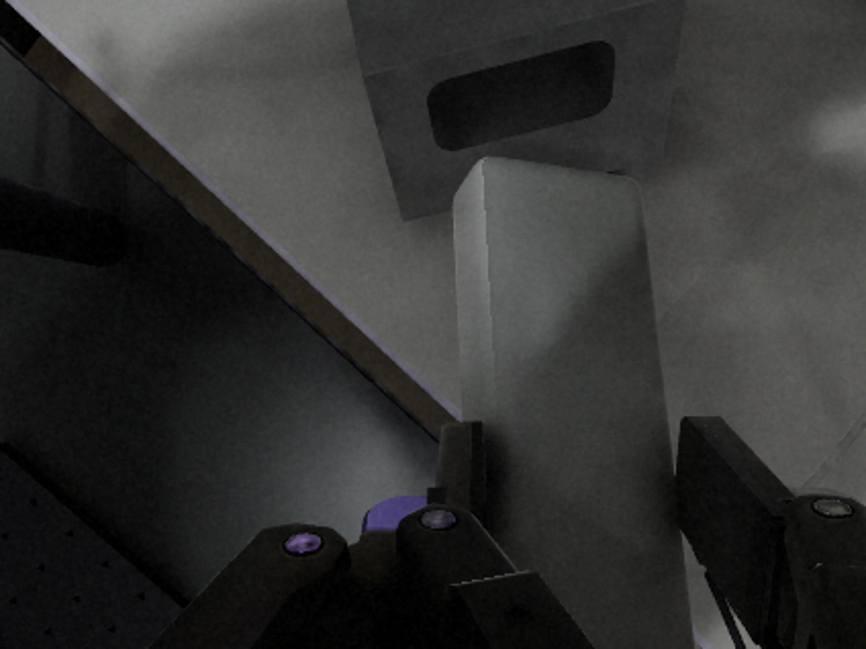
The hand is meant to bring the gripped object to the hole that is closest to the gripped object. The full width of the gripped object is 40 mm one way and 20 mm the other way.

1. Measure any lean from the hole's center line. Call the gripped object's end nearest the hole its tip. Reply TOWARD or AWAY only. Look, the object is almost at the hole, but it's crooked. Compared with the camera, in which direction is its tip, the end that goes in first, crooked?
TOWARD
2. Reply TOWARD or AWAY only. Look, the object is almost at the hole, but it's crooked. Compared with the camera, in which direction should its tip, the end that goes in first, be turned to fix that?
AWAY
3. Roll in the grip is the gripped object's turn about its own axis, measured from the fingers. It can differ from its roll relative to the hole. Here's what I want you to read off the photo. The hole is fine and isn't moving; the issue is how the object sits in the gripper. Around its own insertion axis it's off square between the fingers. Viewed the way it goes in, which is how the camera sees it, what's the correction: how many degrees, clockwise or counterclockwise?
18 degrees counterclockwise
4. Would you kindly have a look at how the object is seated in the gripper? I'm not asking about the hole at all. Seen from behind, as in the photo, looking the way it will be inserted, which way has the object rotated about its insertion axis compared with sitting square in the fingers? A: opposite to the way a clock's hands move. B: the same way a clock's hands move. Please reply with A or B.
B
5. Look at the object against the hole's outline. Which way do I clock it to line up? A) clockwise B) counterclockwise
B
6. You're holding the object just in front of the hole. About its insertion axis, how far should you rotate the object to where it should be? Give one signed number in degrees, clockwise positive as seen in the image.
-25°
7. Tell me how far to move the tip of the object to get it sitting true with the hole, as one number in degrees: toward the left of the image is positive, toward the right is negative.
10°
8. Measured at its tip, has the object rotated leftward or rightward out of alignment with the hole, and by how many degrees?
Rightward, 10°
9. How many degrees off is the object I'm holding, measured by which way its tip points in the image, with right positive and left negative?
10°
